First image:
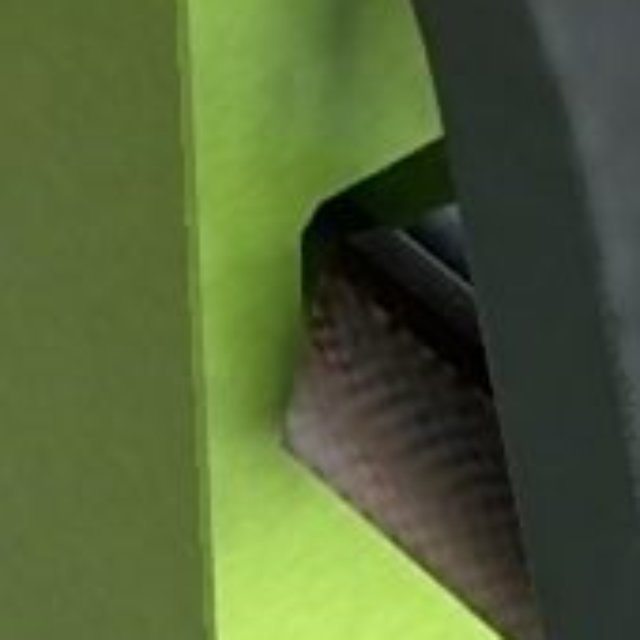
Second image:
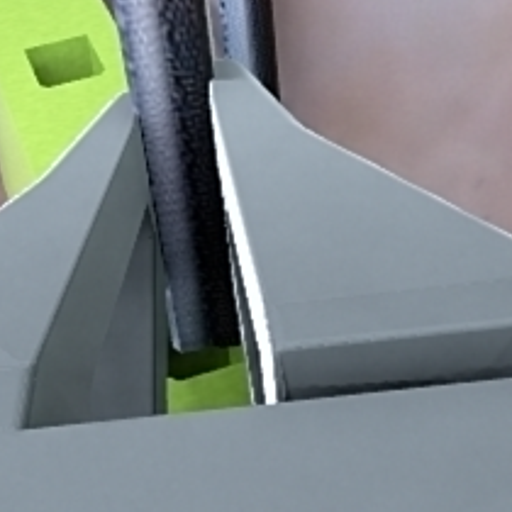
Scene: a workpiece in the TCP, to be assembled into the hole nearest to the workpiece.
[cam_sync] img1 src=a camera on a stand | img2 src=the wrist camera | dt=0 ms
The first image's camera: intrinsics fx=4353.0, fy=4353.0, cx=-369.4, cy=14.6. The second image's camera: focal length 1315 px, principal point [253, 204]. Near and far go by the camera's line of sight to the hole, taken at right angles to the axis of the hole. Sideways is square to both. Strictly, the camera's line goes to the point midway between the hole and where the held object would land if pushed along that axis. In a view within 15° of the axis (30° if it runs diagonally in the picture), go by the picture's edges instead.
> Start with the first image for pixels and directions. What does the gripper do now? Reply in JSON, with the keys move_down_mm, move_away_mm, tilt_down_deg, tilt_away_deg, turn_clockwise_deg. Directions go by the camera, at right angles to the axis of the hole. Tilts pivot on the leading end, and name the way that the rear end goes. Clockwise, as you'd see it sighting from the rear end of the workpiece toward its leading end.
{"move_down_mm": -2.4, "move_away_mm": 0.2, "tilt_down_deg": 1, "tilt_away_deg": 1, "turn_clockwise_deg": -16}
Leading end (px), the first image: [380, 321]
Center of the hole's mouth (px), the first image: [400, 270]
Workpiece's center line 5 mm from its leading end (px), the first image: [451, 381]
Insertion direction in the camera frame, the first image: [-0.52, -0.53, 0.68]
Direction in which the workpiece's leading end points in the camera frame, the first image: [-0.53, -0.50, 0.68]
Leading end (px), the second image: [209, 317]
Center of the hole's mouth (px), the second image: [196, 333]
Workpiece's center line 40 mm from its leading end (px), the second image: [170, 50]
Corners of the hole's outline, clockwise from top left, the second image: [138, 311], [221, 287], [258, 357], [170, 384]
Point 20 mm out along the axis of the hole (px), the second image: [179, 209]
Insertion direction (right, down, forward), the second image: [0.08, 0.79, 0.60]
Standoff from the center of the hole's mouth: 1 mm
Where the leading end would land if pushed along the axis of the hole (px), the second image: [209, 323]
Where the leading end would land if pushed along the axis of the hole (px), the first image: [364, 306]
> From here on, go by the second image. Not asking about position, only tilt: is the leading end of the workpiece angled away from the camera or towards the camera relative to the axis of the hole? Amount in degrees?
Away, 1.5°
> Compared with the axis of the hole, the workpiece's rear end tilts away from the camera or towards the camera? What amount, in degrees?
Towards, 1.5°
